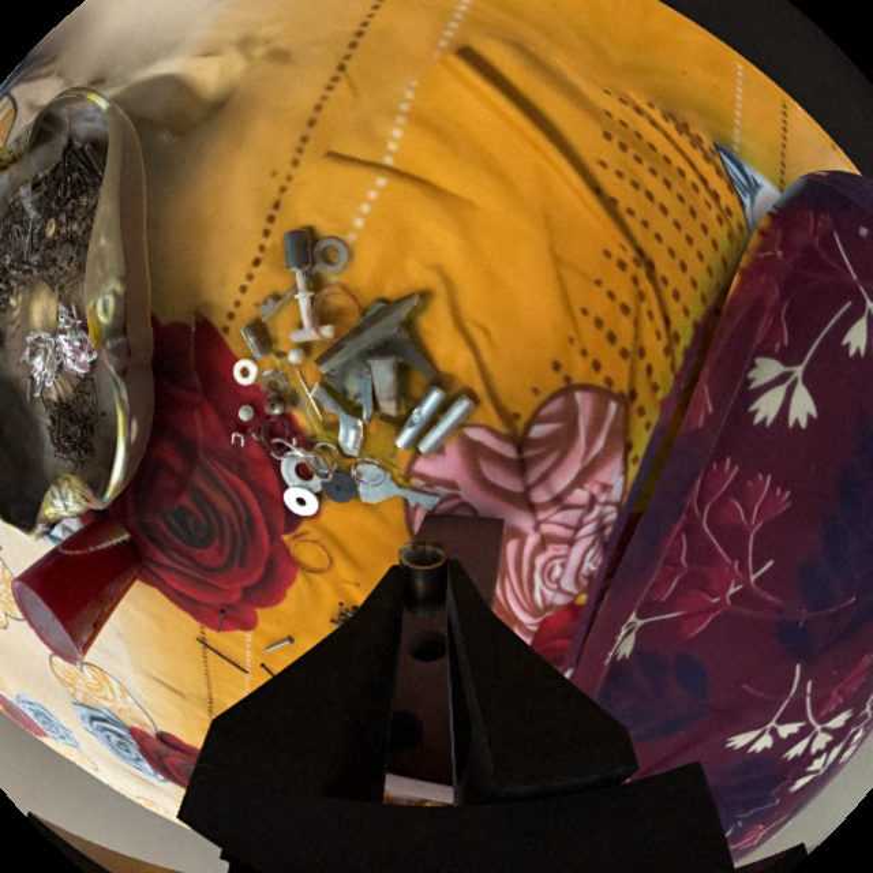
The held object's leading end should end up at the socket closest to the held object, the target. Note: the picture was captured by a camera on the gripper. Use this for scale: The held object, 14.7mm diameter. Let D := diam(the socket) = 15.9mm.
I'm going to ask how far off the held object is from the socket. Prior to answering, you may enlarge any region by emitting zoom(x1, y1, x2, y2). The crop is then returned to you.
zoom(280, 500, 490, 710)
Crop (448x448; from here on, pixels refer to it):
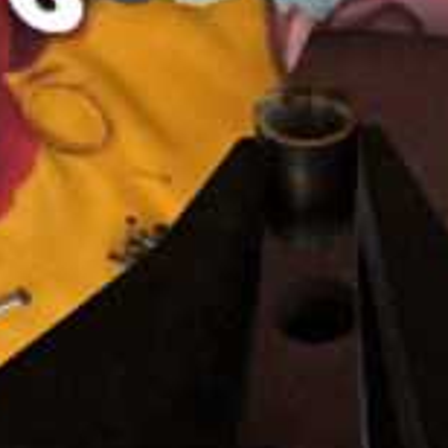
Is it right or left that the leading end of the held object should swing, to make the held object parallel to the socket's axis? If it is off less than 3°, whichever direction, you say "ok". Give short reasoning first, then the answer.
Leading end at (310, 213)
10 mm back along its center line: (308, 165)
If it were straight, that would be at (307, 163)
The difference has a component of 1.4 px right
At about 7.01 px/mm, that's 1.4 / 7.01 = 0.2 mm
Its tail end leans asin(0.2 / 10) = 1° that way, so its leading end points left
=> ok
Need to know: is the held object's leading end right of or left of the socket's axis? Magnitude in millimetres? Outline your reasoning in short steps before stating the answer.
Leading end at (310, 213), socket at (316, 308)
Gap along the axis ≈ 29.0 mm
Pushed straight in, it lands at (317, 328)
Its miss has a component of 0.1 px right
Scale that way ≈ 5.78 px/mm
Offset = 0.1 / 5.78 = 0.0 mm
=> 0.0 mm
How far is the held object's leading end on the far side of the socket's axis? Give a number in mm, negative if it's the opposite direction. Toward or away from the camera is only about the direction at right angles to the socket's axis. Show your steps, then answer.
Leading end at (310, 213), socket at (316, 308)
Gap along the axis ≈ 29.0 mm
Pushed straight in, it lands at (317, 328)
Its miss has a component of 20.8 px closer to the camera
Scale that way ≈ 4.29 px/mm
Offset = 20.8 / 4.29 = 4.8 mm
=> -4.8
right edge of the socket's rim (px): (361, 305)
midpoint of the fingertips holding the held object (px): (309, 162)
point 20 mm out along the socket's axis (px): (311, 231)
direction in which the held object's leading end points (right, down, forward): [0.00, 0.93, 0.37]
